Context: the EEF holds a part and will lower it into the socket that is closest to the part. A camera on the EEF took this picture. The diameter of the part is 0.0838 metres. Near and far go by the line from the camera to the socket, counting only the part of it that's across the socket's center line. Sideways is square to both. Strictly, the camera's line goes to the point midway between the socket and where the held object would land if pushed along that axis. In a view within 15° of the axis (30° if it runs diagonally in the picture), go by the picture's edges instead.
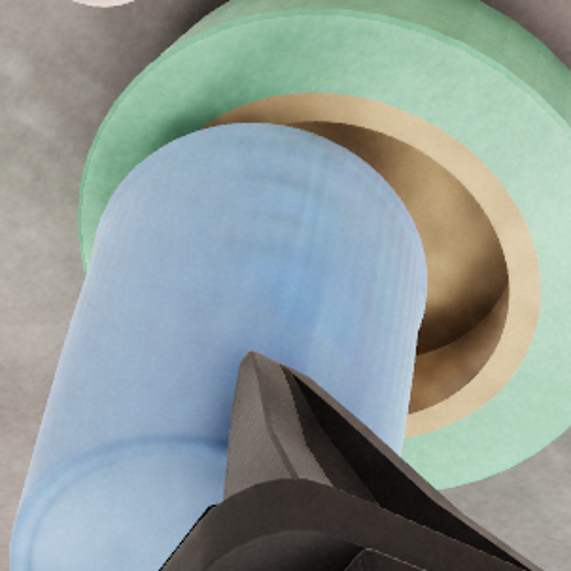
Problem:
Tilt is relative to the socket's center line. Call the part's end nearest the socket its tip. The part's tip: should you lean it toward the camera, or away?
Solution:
toward

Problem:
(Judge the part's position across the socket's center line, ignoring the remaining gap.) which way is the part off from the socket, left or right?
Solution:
left

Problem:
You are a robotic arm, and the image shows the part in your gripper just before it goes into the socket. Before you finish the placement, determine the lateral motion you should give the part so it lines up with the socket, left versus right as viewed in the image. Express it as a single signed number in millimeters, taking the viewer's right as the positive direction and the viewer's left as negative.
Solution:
+16.6 mm

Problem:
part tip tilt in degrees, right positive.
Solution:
-8

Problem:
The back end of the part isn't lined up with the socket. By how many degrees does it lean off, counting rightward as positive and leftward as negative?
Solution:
+8°
